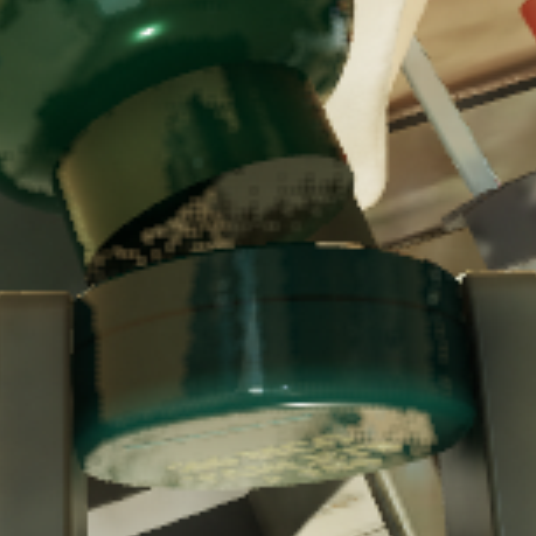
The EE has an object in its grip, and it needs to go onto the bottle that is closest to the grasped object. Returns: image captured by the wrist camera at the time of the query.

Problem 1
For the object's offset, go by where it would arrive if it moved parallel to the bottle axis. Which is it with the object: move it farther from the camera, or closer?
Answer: Move it farther from the camera, 4.1 mm.
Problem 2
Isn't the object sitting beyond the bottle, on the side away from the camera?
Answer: No
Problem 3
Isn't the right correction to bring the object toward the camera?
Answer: No
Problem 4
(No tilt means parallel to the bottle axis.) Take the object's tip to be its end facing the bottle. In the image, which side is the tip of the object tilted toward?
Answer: Right
